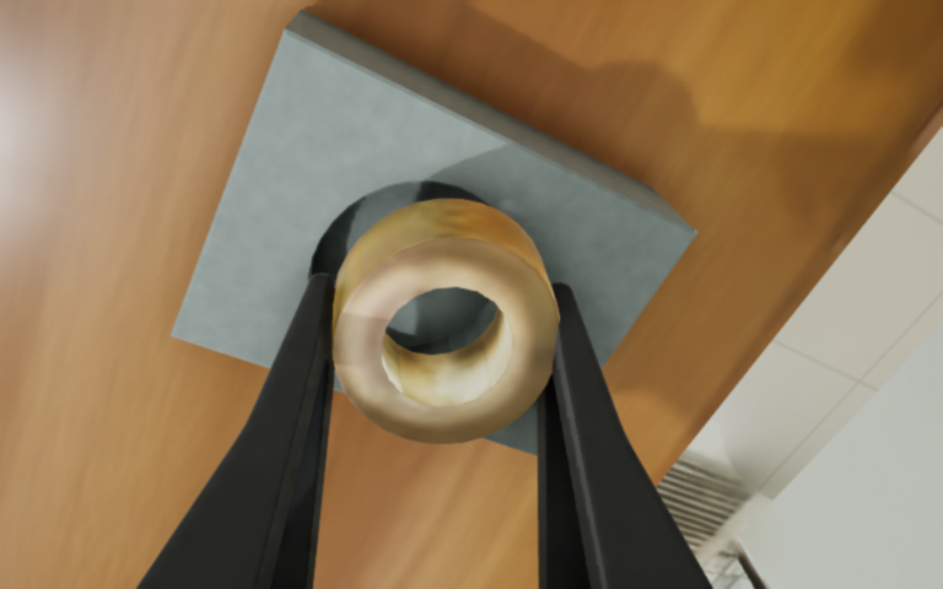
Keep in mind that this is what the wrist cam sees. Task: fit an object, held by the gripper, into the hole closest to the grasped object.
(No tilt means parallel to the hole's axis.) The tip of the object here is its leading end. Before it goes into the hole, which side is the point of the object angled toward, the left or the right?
It's angled toward the right.
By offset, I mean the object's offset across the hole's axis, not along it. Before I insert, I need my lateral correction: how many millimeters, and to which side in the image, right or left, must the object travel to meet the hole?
5.1 mm, left
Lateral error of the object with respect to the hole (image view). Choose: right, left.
Right
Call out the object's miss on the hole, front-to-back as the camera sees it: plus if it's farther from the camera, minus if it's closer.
-2.3 mm
